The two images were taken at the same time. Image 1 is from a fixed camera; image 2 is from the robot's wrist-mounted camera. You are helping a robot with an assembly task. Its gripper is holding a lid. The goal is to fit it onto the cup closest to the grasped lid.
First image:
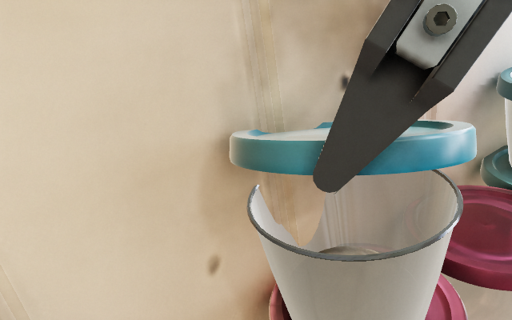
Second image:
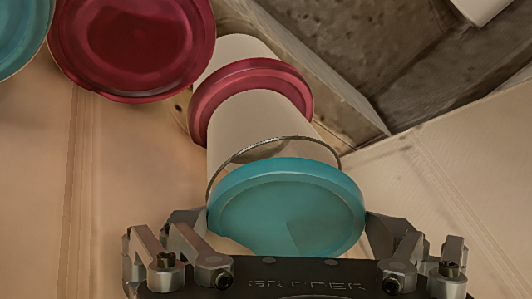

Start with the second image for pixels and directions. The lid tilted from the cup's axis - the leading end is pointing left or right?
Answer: Right
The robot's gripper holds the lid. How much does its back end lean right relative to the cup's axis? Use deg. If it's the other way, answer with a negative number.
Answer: -15
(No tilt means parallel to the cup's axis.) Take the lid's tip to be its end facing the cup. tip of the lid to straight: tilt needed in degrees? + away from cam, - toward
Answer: -6°
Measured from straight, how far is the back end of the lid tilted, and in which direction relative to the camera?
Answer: 6°, toward the camera
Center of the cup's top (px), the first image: (346, 190)
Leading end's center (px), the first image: (343, 152)
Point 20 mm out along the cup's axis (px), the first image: (344, 141)
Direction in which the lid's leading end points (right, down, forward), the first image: [0.06, 0.99, 0.16]
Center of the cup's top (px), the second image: (275, 189)
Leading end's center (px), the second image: (285, 213)
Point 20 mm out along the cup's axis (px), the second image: (286, 219)
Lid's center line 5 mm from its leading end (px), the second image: (285, 220)
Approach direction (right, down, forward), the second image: [-0.26, -0.68, 0.68]
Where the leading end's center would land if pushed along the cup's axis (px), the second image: (276, 190)
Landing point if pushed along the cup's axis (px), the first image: (346, 191)
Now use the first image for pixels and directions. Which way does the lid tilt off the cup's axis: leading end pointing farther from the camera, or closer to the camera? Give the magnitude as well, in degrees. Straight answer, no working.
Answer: Closer, 16 deg
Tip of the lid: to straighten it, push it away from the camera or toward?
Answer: Away
